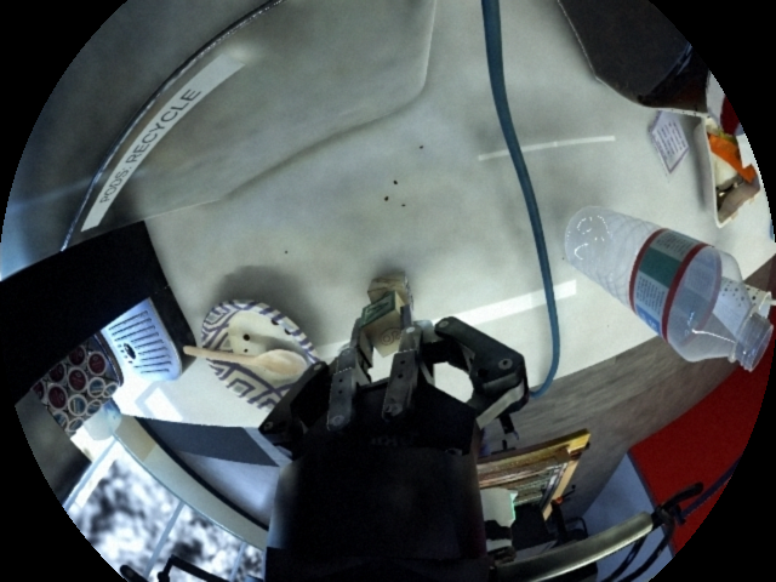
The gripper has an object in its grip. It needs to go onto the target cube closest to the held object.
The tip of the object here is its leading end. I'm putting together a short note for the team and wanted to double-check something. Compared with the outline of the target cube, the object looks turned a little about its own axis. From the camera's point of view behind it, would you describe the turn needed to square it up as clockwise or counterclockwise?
Clockwise
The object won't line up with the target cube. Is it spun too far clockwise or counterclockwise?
It's spun 15.8° too far counterclockwise.
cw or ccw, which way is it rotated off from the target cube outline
ccw
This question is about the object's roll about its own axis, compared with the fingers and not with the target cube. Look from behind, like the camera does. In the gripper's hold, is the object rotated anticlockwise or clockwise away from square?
It's rotated anticlockwise by 8.5 degrees.
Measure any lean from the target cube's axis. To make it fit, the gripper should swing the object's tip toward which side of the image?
Right
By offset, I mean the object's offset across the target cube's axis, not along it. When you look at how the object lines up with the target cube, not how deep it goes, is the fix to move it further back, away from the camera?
No
